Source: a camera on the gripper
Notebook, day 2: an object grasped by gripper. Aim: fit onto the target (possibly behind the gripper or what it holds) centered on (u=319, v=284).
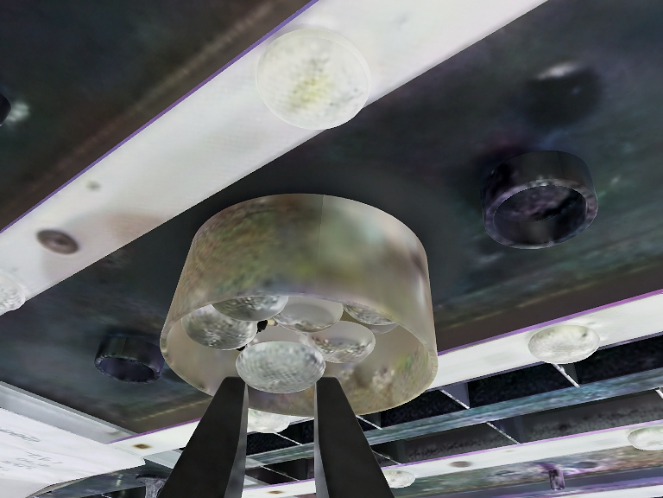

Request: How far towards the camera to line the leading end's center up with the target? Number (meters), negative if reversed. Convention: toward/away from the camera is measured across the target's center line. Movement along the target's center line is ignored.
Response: +0.0047

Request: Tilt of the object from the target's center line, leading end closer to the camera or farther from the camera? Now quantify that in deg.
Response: 0°

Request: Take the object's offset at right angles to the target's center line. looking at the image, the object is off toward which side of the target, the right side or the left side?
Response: the left side

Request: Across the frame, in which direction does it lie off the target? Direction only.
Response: left
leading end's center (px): (281, 360)
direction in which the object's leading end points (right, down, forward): [-0.02, -0.81, 0.59]
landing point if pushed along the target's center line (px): (289, 294)
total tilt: 5°
